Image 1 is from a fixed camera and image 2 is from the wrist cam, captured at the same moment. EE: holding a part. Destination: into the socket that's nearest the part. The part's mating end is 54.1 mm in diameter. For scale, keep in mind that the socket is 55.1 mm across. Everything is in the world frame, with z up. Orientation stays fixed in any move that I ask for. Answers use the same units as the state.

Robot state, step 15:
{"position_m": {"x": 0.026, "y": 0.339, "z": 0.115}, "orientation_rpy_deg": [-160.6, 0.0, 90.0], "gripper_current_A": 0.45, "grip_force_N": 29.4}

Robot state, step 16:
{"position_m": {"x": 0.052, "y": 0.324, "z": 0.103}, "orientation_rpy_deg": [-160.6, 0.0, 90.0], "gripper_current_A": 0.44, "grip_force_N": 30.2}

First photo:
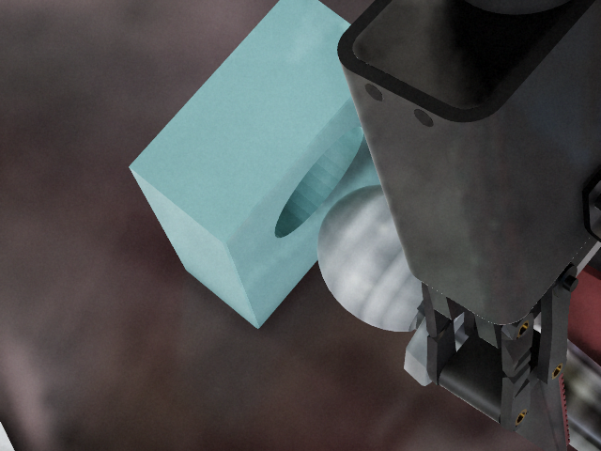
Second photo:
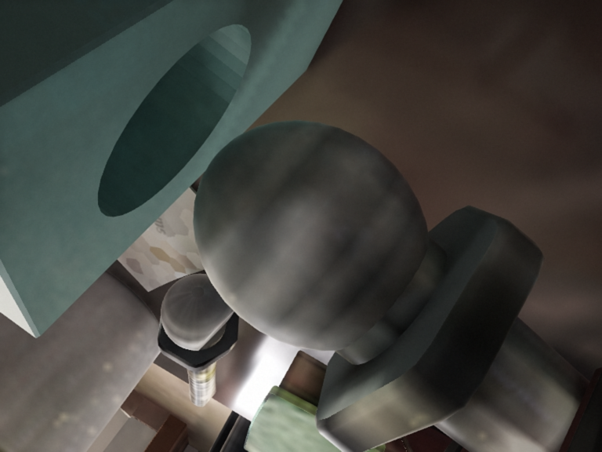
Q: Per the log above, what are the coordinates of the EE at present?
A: {"x": 0.052, "y": 0.324, "z": 0.103}
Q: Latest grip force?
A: 30.2 N
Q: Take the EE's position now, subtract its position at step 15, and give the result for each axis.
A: {"x": 0.026, "y": -0.015, "z": -0.012}
